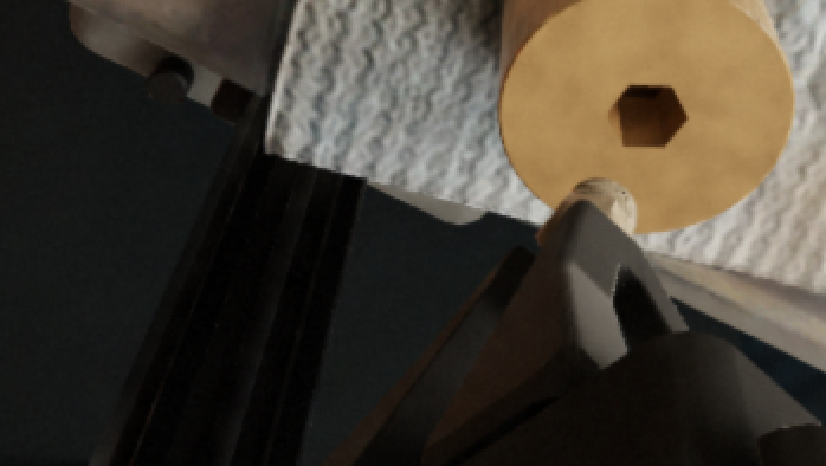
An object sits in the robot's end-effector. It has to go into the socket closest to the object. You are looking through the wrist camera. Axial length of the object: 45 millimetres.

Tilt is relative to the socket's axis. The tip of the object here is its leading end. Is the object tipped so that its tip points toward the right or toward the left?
Its tip points toward the right.
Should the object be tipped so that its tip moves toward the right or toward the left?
Its tip should move toward the left.
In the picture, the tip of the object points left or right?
right
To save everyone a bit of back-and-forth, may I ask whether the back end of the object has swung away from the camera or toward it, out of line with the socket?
Toward
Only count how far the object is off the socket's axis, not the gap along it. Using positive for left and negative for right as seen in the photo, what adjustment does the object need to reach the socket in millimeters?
-11 mm
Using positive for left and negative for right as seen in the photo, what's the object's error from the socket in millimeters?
+11 mm
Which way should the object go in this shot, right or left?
It should go right.
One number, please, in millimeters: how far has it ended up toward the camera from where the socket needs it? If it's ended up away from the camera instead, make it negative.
+3 mm
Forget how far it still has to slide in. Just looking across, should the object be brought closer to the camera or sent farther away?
farther away
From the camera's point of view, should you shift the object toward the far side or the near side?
The far side
